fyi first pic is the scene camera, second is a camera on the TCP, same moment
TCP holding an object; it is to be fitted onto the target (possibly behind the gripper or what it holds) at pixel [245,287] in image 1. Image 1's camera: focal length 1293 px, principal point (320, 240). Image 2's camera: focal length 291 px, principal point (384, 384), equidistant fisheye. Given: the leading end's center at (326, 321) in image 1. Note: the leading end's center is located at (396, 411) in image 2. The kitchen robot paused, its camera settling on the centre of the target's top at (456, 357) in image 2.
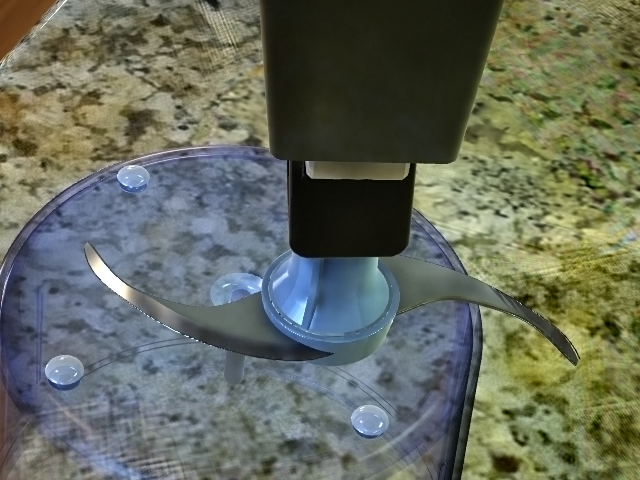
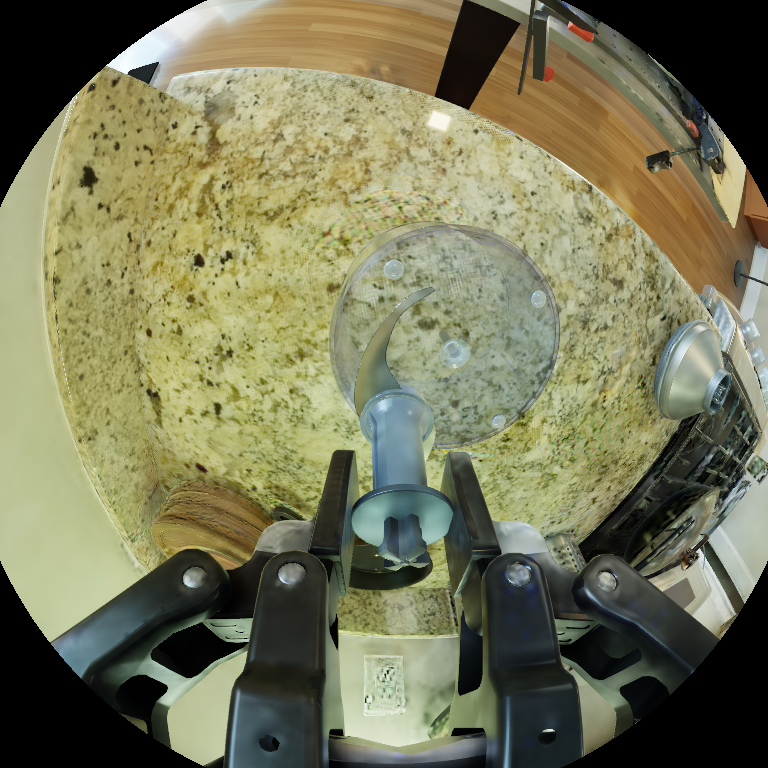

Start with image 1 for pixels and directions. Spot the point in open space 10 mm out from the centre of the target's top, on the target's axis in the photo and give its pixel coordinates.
(248, 256)
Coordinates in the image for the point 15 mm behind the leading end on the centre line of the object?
(333, 270)
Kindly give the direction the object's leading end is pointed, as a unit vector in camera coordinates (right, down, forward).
[-0.08, 0.72, 0.68]
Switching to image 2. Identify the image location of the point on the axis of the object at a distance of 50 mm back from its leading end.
(401, 504)
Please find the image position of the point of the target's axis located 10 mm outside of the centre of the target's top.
(461, 366)
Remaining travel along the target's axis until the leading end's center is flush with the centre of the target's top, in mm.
19 mm
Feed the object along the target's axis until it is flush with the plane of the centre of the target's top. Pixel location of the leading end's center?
(394, 389)
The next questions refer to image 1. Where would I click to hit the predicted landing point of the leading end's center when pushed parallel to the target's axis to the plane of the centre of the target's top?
(316, 381)
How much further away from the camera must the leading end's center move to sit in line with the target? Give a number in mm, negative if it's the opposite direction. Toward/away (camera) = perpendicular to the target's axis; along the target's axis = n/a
27
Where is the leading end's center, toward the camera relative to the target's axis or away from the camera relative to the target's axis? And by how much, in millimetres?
toward, 27 mm
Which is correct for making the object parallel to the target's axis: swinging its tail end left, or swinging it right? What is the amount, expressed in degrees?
right, 1 deg
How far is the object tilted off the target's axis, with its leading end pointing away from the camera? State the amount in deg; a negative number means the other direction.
1
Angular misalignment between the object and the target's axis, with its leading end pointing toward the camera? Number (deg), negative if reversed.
-1
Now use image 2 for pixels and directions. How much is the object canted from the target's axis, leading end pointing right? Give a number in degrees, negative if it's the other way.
1
